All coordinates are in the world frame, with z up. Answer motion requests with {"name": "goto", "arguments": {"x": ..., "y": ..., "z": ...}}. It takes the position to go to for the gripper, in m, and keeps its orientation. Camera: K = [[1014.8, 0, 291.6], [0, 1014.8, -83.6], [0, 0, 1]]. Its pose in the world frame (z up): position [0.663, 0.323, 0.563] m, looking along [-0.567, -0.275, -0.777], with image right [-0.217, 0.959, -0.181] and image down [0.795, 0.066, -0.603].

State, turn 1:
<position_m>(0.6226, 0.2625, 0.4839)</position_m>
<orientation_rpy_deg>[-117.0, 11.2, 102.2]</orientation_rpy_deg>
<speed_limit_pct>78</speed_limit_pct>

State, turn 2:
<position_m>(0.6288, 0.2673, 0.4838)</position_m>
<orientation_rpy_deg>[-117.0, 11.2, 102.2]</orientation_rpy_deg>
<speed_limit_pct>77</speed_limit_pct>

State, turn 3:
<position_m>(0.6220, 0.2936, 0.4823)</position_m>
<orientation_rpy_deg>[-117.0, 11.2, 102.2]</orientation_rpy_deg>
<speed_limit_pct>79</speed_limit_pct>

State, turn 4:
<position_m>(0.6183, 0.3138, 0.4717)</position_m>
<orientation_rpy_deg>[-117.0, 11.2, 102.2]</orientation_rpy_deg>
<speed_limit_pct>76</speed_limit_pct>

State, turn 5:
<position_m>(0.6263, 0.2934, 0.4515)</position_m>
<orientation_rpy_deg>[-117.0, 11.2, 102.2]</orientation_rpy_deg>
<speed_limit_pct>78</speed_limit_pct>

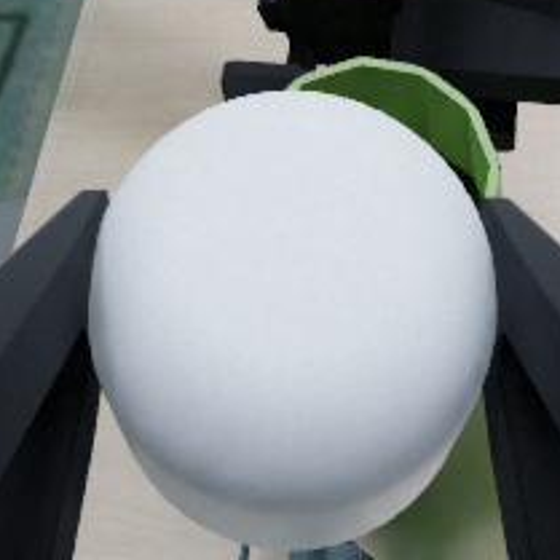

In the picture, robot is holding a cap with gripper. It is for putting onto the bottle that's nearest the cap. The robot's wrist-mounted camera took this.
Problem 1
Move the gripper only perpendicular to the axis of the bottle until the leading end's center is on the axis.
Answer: {"name": "goto", "arguments": {"x": 0.6005, "y": 0.2968, "z": 0.4515}}

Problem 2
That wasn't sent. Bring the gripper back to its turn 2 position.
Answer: {"name": "goto", "arguments": {"x": 0.6288, "y": 0.2673, "z": 0.4838}}

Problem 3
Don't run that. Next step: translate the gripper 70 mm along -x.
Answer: {"name": "goto", "arguments": {"x": 0.5563, "y": 0.2934, "z": 0.4515}}

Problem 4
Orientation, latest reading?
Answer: [-117.0, 11.2, 102.2]
